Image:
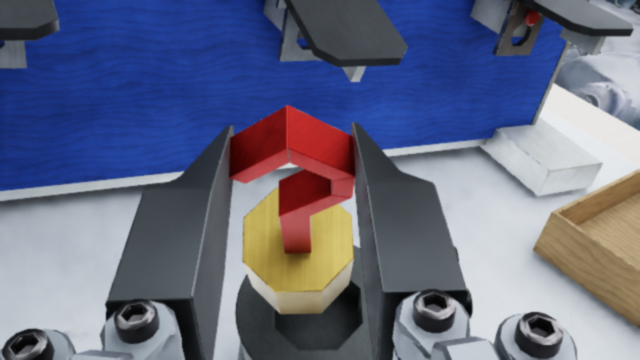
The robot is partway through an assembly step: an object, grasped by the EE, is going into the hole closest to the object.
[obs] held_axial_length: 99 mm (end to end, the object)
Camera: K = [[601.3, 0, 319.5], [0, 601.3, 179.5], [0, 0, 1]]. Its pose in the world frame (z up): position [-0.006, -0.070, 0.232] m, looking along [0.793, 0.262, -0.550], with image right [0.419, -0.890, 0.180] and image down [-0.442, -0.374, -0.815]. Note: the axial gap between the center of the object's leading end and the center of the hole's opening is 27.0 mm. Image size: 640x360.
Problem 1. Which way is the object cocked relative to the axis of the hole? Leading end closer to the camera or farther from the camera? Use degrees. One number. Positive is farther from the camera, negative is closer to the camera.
11.5
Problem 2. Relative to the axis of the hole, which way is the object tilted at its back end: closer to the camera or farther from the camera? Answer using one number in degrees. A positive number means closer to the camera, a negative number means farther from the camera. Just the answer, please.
11.5
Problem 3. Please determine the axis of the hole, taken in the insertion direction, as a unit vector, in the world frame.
[0.38, 0.00, -0.92]
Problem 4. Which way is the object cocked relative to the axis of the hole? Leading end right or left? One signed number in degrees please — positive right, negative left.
0.4
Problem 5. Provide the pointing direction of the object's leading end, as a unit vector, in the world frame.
[0.54, 0.09, -0.84]
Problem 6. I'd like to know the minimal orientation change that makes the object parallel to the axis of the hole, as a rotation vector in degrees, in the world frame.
[-5, 10, -2]
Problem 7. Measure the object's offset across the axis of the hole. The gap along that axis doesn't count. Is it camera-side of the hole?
No.
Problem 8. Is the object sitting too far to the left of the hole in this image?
Yes
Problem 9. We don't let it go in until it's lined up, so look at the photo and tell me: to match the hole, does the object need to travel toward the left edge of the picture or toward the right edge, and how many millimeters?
Toward the right edge, 5.7 mm
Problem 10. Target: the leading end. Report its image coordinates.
x=300, y=266
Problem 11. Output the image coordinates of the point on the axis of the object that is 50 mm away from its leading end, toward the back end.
x=295, y=214
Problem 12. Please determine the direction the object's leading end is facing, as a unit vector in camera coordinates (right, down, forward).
[0.00, 0.41, 0.91]
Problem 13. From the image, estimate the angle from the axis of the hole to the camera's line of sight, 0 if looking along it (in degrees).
24.0 degrees
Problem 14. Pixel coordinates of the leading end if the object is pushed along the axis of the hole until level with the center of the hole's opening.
x=301, y=299
